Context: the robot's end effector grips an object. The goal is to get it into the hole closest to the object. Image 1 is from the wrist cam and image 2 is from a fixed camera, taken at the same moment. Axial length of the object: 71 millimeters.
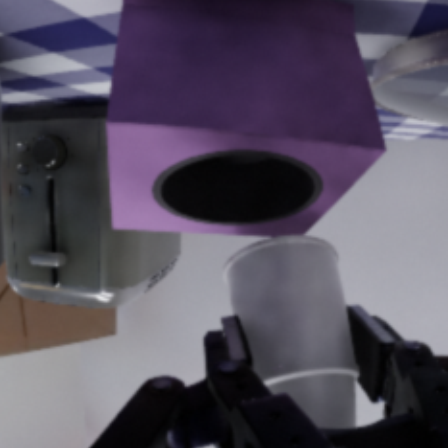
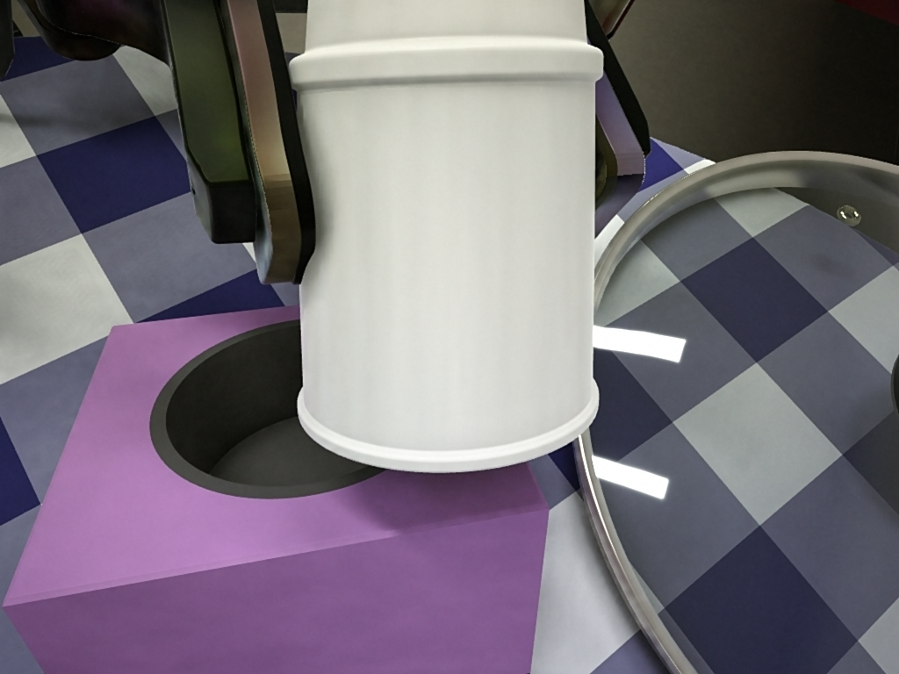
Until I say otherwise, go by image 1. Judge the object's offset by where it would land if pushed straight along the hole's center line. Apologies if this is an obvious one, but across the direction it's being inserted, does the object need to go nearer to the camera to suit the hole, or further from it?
nearer

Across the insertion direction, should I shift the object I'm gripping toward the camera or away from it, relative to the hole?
I should shift it toward the camera.

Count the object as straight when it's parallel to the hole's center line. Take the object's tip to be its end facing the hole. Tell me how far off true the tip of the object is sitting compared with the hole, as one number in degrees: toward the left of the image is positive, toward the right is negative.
6°

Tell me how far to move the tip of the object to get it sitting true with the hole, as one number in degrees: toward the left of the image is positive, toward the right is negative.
-6°

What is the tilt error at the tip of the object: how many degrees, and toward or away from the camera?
12° away from the camera

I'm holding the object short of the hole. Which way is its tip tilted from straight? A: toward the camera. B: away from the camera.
B
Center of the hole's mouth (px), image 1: [238, 193]
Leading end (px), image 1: [281, 266]
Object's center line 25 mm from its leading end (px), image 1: [291, 324]
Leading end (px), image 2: [448, 397]
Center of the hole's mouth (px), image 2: [304, 391]
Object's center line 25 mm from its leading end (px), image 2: [444, 239]
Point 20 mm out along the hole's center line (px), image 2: [290, 305]
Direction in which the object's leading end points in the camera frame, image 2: [0.02, 0.94, 0.34]
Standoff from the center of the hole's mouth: 16.2 mm
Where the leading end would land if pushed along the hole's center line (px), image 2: [449, 471]
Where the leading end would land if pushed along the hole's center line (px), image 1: [278, 228]
